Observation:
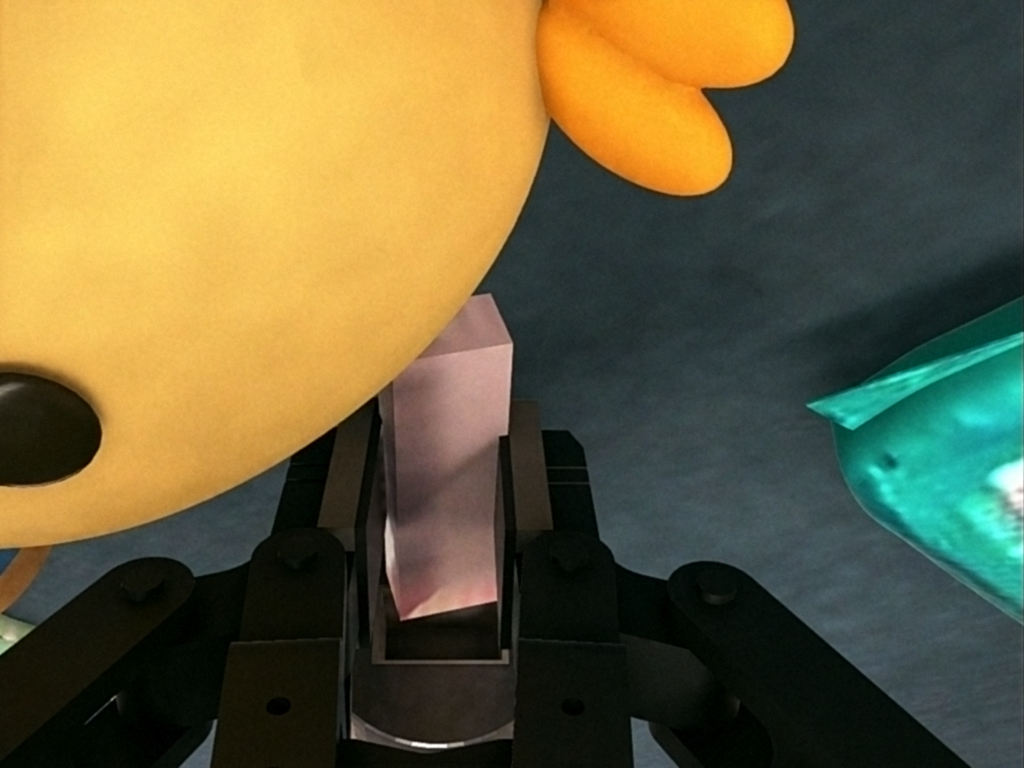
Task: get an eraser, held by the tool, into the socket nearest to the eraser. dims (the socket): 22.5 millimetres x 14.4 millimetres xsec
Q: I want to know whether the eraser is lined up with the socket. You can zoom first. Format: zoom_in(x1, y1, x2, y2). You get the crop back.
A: zoom_in(200, 200, 710, 710)
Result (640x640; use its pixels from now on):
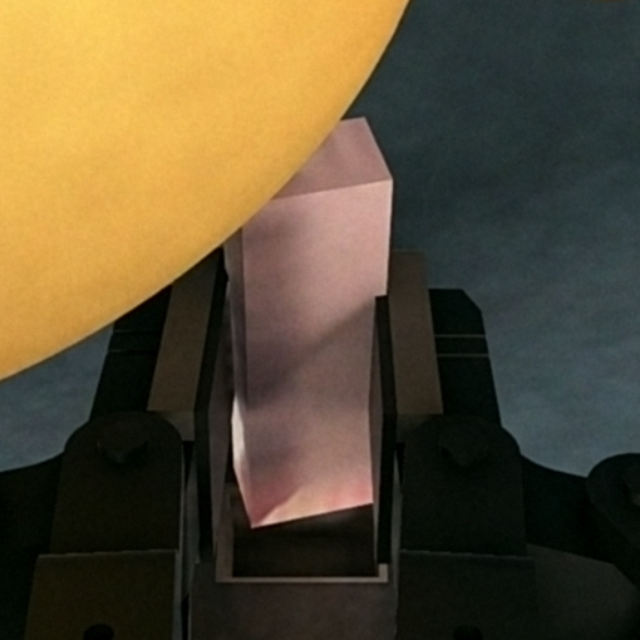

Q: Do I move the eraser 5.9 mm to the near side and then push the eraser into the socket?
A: Not yet. Swing the eraser's rear end 5 degrees to the near side, pivoting on its leading end. Twist it 16 degrees clockwise, as seen from its rear end. Then make that move, and push it straight in.

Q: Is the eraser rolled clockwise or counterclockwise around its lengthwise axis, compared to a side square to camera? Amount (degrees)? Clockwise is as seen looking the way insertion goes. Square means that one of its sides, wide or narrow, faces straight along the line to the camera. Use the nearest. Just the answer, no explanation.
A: Counterclockwise, 16 degrees

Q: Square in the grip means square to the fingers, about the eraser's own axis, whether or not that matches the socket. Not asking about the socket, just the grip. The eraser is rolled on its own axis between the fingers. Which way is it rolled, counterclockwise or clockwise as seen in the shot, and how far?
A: Counterclockwise, 16°
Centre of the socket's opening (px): [302, 531]
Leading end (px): [304, 486]
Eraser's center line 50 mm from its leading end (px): [308, 258]
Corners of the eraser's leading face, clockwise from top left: [234, 471], [355, 443], [376, 502], [251, 532]
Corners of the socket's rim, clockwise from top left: [228, 487], [378, 487], [379, 577], [222, 577]
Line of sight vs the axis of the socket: 26 degrees
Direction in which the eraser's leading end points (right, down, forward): [-0.05, 0.69, 0.72]
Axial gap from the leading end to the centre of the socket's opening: 2.7 mm
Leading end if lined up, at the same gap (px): [302, 523]
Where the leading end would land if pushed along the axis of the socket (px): [305, 495]
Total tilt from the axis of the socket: 5 degrees
